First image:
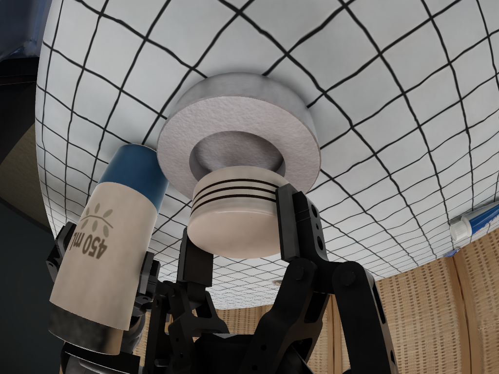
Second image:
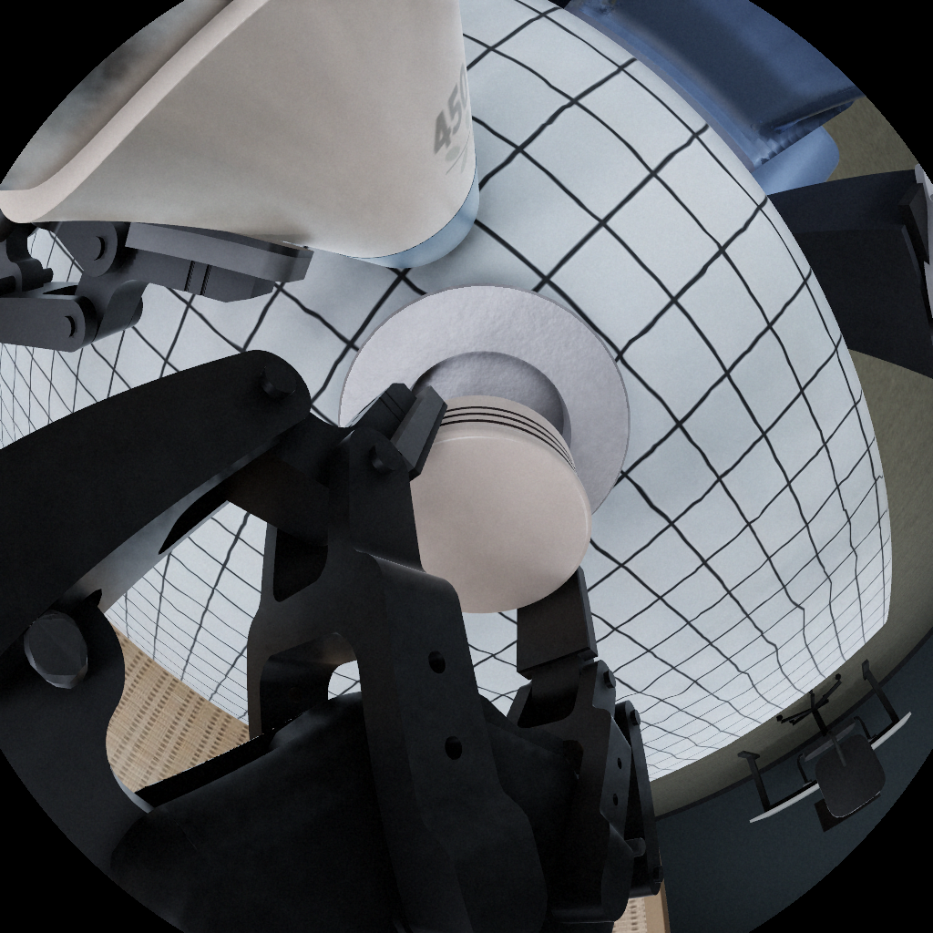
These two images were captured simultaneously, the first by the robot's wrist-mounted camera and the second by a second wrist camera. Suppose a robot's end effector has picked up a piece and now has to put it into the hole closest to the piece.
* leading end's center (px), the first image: x=243, y=200
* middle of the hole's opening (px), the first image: x=236, y=169
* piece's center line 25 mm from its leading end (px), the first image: x=243, y=237
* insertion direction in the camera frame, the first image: [0.07, -0.78, 0.63]
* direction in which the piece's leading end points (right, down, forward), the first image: [0.00, -0.78, 0.62]
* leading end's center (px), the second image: x=479, y=488
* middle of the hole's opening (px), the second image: x=483, y=440
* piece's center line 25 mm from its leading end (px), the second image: x=475, y=537
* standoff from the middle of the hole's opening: 25.2 mm
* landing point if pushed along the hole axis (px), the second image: x=480, y=457
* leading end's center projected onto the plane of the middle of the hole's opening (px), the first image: x=246, y=171

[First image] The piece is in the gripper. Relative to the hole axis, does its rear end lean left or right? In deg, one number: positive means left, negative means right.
-3.6

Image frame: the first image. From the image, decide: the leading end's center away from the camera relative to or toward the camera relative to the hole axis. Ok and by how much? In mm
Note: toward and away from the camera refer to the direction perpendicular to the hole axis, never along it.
away, 0.1 mm

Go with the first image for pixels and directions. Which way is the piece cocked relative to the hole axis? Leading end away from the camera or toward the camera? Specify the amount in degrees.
toward, 0.1 degrees

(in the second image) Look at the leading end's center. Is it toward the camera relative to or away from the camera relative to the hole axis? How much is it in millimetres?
away, 7.1 mm

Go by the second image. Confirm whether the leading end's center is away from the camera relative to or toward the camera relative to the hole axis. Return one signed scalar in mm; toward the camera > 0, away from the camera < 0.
-7.1

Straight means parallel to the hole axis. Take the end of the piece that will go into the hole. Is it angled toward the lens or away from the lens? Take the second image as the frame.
Toward the lens

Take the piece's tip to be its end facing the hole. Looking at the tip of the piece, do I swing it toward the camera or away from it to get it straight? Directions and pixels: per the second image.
Away
